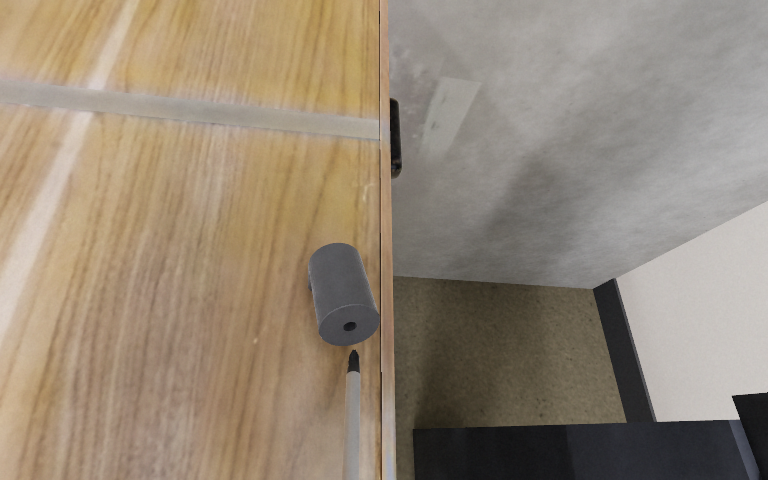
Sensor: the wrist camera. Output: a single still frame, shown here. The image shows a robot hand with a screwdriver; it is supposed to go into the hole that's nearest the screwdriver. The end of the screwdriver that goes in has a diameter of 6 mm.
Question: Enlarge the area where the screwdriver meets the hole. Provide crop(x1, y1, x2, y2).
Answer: crop(310, 310, 410, 410)
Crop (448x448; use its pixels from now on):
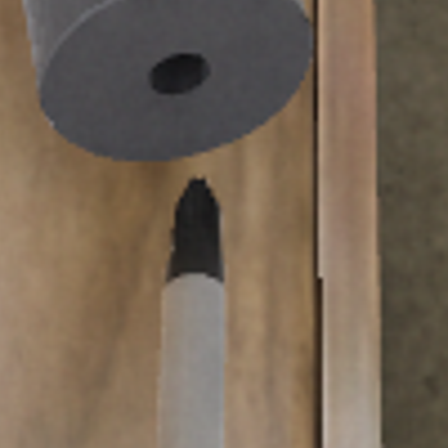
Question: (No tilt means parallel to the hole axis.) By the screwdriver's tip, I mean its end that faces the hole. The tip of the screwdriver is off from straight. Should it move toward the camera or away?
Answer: toward
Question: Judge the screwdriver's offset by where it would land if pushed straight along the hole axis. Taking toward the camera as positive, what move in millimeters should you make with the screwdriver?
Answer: 3 mm
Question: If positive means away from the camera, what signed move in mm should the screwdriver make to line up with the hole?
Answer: -3 mm
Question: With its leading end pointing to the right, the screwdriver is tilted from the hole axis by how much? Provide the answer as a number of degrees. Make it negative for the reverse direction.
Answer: 11
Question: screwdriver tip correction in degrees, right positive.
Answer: -11
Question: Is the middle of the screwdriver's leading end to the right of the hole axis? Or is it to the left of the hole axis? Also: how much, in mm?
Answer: 1 mm left
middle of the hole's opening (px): [179, 74]
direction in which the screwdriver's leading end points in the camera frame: [-0.04, -0.55, 0.83]
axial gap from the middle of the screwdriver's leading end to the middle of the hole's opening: 12 mm
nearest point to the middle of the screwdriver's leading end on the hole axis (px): [200, 164]
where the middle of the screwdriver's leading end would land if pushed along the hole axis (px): [176, 90]
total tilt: 13 degrees
